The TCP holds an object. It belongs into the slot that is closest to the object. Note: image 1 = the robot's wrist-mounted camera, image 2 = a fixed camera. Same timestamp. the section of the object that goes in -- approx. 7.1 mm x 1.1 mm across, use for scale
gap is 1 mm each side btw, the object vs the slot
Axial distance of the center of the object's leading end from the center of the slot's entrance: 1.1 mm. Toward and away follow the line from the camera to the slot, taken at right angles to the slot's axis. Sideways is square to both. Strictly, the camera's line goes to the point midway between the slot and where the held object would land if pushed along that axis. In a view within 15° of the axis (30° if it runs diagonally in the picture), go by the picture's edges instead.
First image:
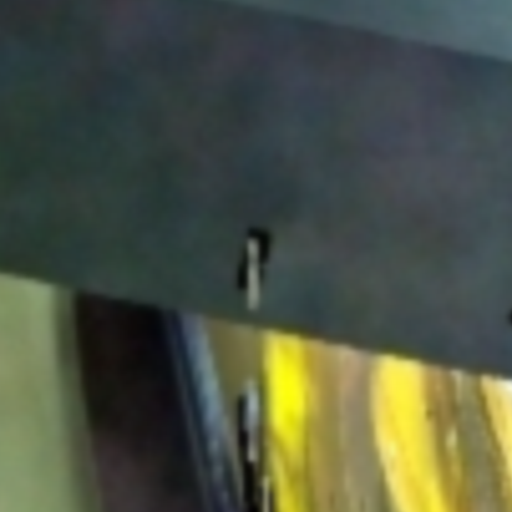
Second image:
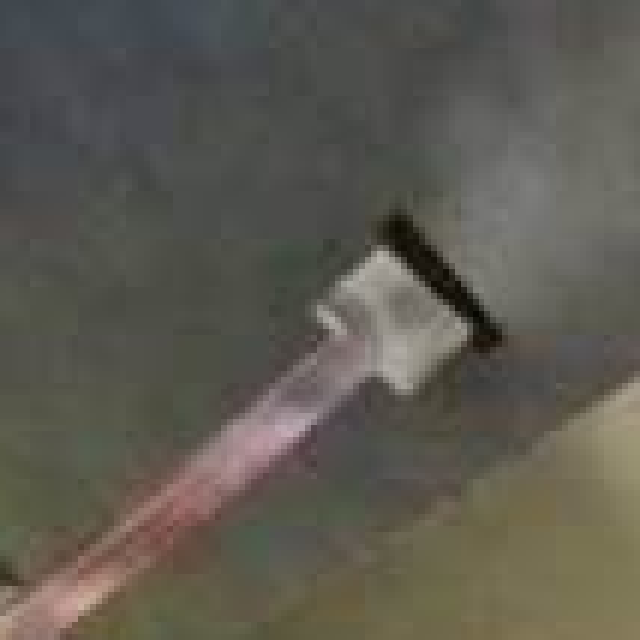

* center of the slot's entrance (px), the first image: [254, 260]
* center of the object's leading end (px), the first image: [252, 262]
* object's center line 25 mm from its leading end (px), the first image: [255, 361]
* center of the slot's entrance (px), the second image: [442, 284]
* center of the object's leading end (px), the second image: [425, 292]
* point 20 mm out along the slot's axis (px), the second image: [211, 490]
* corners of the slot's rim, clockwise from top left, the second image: [378, 233], [401, 212], [506, 336], [481, 354]
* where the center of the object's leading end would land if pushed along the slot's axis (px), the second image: [437, 282]
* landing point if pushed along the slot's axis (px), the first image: [253, 258]

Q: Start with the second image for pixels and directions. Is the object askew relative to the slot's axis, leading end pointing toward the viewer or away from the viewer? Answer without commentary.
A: away

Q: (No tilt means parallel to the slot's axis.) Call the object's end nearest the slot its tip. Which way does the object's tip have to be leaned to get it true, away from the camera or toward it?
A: Toward

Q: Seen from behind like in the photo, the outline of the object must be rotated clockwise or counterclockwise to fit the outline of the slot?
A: clockwise

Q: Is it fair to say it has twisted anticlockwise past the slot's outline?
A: Yes

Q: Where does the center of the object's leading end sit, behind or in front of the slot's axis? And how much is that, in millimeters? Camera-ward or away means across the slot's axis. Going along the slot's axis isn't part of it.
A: 0.2 mm behind
